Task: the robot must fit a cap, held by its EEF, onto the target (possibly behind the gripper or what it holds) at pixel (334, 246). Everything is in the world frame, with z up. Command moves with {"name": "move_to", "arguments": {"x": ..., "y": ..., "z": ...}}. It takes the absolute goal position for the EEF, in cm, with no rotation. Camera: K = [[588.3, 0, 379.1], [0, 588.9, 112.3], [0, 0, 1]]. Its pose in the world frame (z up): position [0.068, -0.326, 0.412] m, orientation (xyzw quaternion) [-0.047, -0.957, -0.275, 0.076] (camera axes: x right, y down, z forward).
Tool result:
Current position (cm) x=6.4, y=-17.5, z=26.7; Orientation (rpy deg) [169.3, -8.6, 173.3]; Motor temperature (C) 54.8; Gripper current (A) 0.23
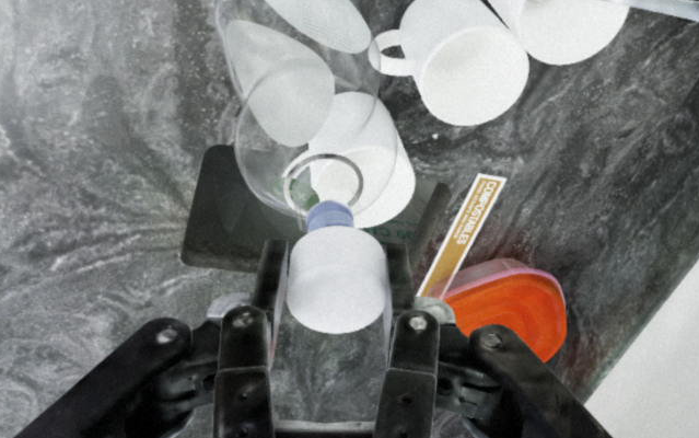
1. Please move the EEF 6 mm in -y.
{"name": "move_to", "arguments": {"x": 6.4, "y": -18.1, "z": 26.7}}
